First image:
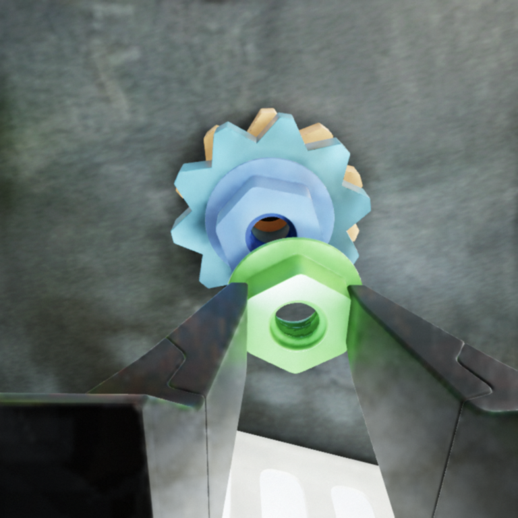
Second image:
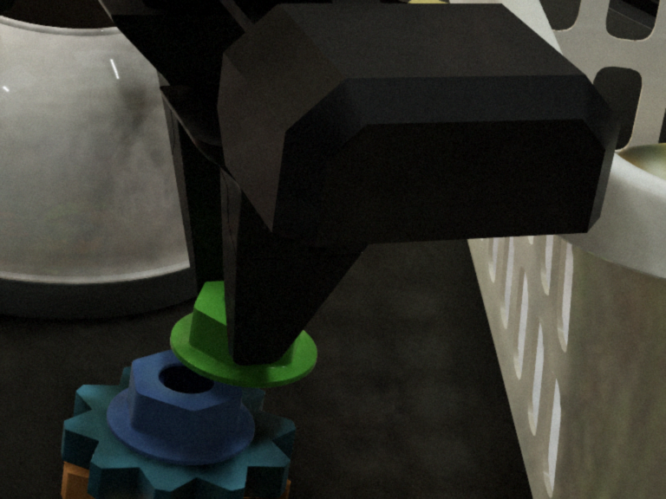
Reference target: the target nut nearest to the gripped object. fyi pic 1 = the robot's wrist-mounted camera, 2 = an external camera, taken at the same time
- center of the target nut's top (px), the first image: [271, 238]
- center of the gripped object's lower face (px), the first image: [293, 299]
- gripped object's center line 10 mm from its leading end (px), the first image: [297, 321]
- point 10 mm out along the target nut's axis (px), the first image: [272, 256]
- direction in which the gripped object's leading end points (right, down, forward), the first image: [-0.01, -0.43, 0.90]
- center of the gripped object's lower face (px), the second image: [243, 350]
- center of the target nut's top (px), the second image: [186, 377]
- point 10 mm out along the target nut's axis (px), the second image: [191, 339]
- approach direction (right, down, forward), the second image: [-0.15, 0.88, 0.45]
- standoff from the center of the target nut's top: 0.3 cm
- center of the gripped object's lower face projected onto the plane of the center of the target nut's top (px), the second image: [241, 360]
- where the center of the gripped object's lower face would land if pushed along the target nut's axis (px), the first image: [293, 293]
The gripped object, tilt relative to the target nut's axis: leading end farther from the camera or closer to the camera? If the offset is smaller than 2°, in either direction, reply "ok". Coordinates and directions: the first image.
ok
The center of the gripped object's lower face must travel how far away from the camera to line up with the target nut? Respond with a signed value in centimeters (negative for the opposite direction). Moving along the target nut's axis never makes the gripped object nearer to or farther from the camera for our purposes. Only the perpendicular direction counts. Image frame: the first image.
-1.6
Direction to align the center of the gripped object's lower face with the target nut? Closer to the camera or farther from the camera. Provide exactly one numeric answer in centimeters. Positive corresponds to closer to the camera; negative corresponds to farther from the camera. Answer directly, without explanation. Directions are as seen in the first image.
+1.6
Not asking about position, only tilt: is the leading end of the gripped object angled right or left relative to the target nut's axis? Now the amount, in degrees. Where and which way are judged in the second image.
0°
